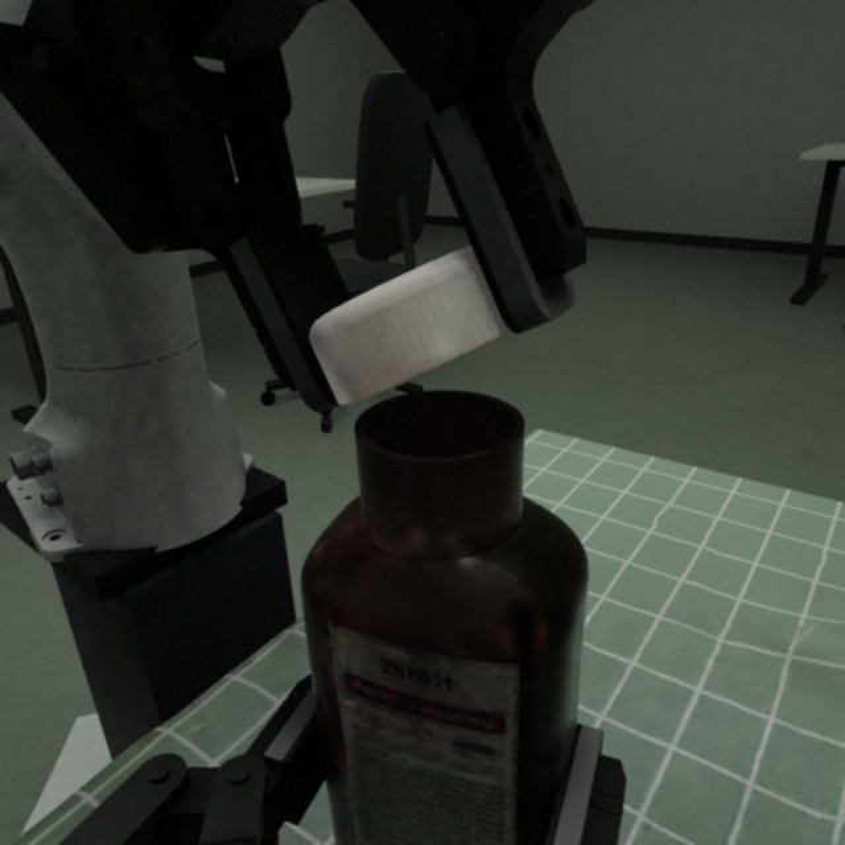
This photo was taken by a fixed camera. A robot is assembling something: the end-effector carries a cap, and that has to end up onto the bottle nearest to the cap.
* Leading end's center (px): x=436, y=360
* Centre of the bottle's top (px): x=439, y=421
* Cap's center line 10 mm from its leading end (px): x=414, y=313
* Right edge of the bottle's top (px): x=525, y=419
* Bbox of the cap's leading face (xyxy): [340, 315, 535, 406]
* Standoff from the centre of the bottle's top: 13.3 mm
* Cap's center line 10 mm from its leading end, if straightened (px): x=434, y=310
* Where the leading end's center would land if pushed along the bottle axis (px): x=438, y=422
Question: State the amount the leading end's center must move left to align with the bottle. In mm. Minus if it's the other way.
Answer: -0.3
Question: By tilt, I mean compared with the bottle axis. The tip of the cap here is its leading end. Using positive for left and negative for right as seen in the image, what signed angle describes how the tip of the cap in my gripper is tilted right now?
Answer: -23°
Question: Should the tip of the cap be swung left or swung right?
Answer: It should be swung left.
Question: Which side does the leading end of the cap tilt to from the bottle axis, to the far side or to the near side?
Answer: Near side
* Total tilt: 27 degrees
